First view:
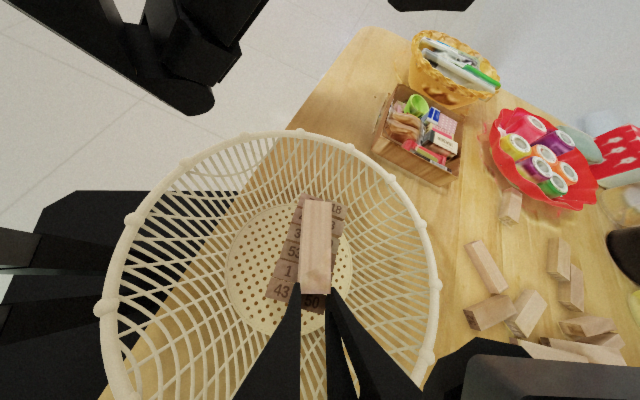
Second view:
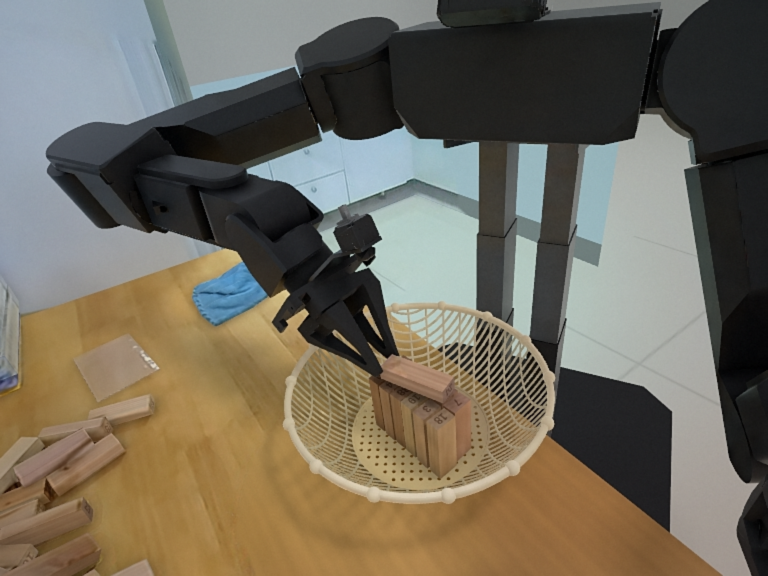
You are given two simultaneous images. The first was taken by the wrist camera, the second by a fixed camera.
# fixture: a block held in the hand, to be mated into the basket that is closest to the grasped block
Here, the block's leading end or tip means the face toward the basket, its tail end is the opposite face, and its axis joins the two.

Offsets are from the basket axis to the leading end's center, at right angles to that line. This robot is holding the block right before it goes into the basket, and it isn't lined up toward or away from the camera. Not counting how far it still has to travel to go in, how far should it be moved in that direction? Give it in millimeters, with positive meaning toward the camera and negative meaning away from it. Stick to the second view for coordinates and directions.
-10.8 mm
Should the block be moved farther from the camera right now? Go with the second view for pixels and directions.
Yes
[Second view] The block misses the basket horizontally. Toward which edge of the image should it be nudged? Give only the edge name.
left
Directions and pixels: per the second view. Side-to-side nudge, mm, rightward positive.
-1.3 mm
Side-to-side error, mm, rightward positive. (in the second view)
1.3 mm
